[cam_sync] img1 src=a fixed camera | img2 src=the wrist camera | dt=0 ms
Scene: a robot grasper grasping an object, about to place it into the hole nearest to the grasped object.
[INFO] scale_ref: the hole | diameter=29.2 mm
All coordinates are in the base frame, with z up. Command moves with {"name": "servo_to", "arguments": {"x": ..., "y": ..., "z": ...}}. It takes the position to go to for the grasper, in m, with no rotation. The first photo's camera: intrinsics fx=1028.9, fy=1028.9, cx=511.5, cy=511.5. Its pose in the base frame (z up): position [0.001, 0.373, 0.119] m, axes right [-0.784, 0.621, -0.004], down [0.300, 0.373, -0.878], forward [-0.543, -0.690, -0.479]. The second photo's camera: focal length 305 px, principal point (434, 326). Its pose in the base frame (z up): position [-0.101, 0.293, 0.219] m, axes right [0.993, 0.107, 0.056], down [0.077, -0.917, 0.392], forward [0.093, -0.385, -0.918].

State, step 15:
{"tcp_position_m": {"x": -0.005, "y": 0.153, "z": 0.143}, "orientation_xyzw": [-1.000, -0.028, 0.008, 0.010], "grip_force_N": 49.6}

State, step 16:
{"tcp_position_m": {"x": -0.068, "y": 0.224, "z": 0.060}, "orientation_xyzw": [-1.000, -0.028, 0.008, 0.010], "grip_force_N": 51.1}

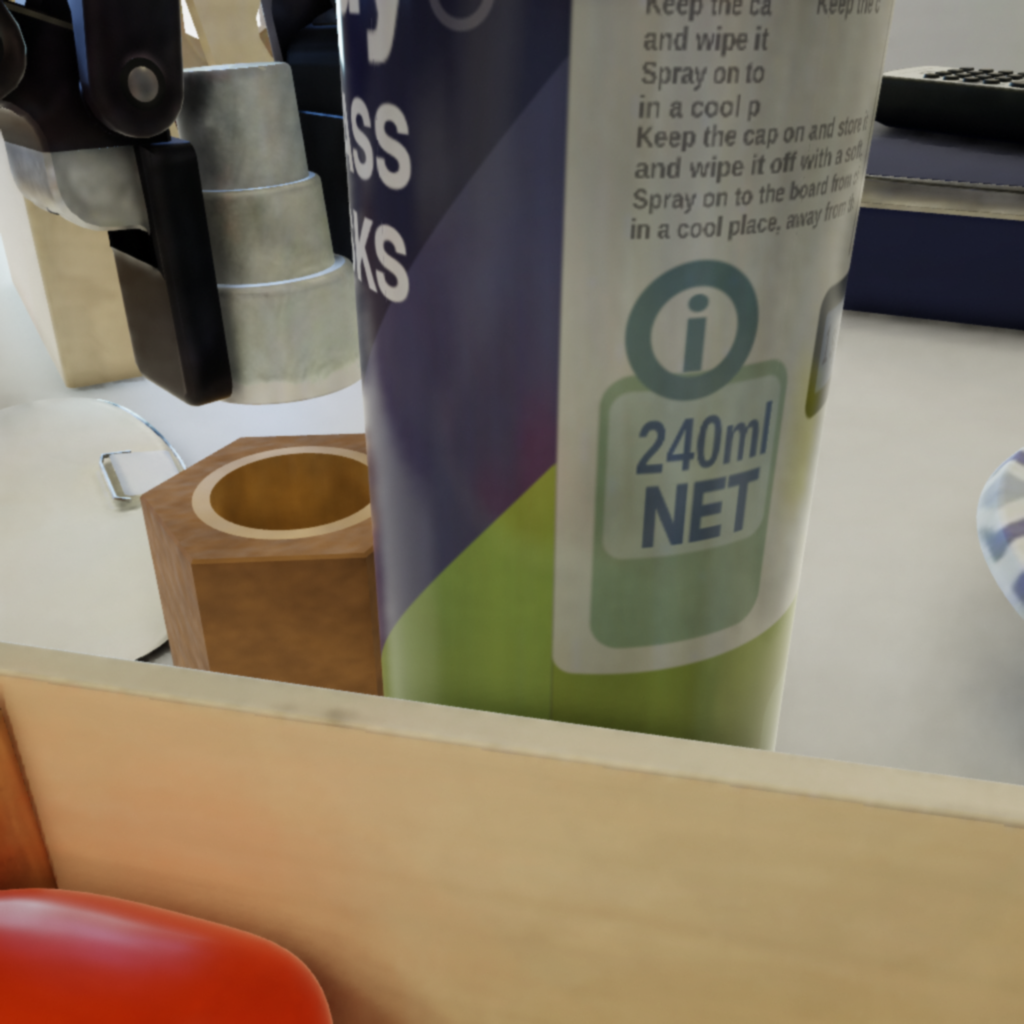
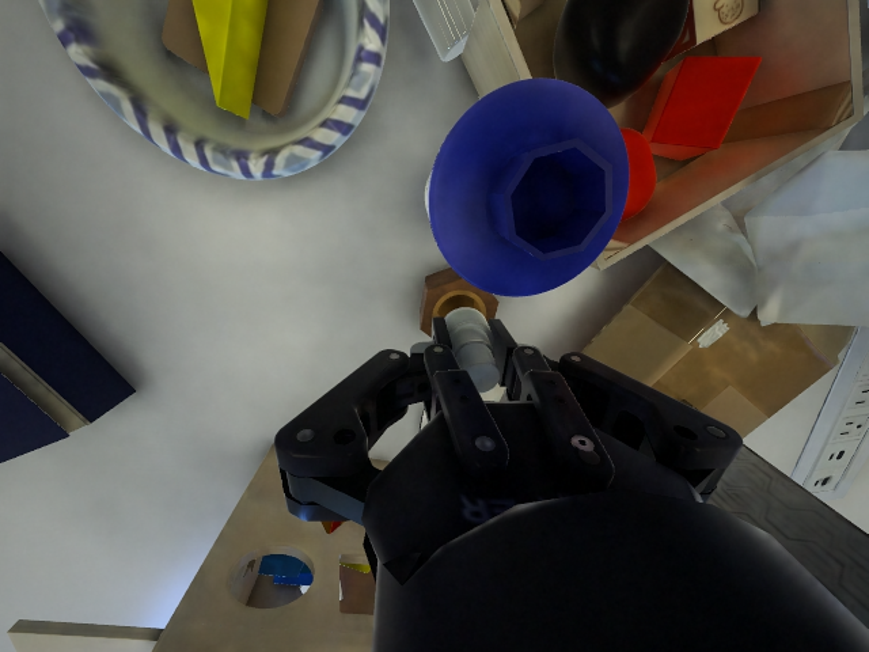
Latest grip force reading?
51.1 N
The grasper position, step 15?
{"x": -0.005, "y": 0.153, "z": 0.143}
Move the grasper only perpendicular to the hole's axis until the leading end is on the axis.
{"name": "servo_to", "arguments": {"x": -0.068, "y": 0.224, "z": 0.060}}
